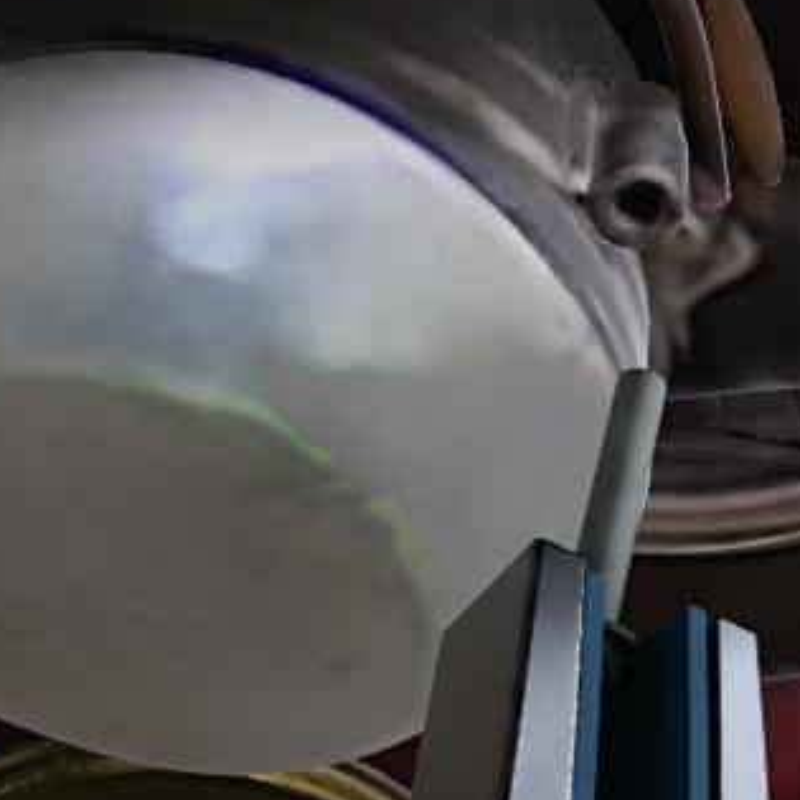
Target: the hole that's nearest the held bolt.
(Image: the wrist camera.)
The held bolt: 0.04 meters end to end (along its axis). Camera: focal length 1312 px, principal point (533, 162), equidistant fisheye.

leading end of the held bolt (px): (642, 380)
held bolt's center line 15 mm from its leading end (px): (618, 486)
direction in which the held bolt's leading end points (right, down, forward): [0.22, -0.69, 0.69]
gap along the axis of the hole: 40.8 mm
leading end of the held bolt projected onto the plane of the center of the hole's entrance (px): (652, 195)
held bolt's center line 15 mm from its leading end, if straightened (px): (636, 468)
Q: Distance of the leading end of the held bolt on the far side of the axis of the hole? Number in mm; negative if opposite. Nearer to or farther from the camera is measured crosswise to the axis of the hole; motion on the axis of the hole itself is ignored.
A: -2.4
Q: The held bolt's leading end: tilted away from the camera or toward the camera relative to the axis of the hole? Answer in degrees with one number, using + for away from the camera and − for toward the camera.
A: -14
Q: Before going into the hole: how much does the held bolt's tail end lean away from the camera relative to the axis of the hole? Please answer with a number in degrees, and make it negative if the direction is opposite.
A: +14
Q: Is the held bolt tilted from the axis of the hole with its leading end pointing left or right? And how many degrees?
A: 7 degrees right
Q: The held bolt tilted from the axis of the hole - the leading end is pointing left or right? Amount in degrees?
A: 7 degrees right
